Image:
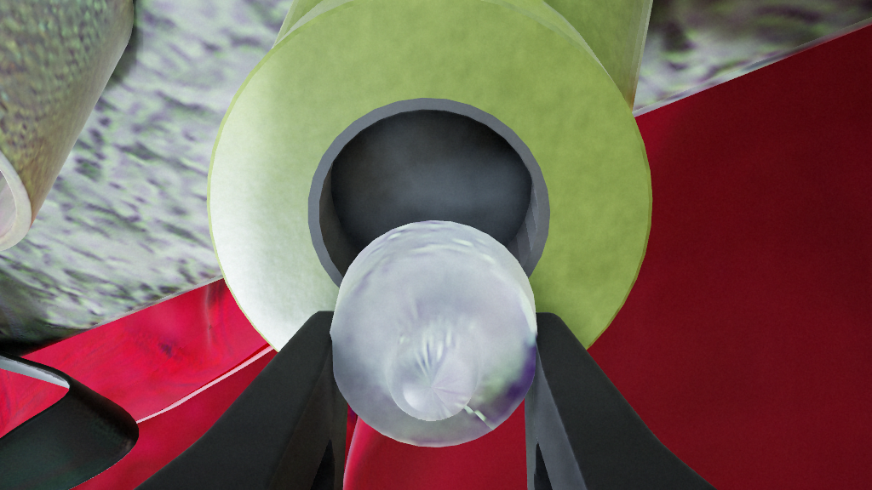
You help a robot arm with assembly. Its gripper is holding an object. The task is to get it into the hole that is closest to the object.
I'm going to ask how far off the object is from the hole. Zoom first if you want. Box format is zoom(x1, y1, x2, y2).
zoom(240, 0, 730, 490)
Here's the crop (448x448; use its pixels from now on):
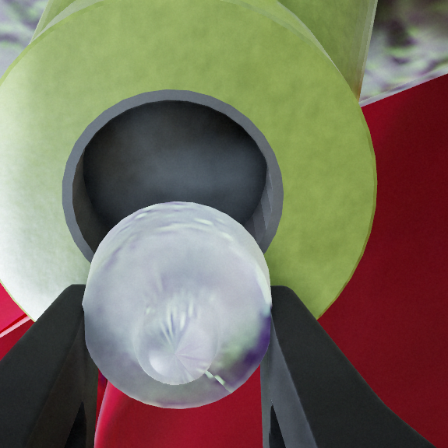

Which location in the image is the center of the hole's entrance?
(172, 198)

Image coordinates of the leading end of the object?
(179, 285)

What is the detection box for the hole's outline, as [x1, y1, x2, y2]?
[72, 99, 273, 289]

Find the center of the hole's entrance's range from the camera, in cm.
12.7 cm

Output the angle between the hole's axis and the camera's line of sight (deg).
19 degrees

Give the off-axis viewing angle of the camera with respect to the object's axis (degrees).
20 degrees

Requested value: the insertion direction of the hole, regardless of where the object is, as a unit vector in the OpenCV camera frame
[0.02, -0.36, 0.93]

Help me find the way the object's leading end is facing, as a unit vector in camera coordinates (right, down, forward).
[0.02, -0.28, 0.96]

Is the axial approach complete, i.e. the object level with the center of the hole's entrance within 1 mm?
No

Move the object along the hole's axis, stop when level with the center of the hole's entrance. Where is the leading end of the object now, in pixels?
(180, 248)

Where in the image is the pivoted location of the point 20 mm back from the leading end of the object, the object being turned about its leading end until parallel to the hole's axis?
(175, 364)

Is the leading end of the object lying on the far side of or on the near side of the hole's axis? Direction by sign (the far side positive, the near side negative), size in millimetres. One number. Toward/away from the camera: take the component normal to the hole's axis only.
7

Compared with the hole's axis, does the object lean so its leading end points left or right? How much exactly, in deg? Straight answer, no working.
0 degrees

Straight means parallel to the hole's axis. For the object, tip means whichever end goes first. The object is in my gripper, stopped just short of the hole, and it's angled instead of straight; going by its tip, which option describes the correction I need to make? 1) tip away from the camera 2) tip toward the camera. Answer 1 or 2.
2
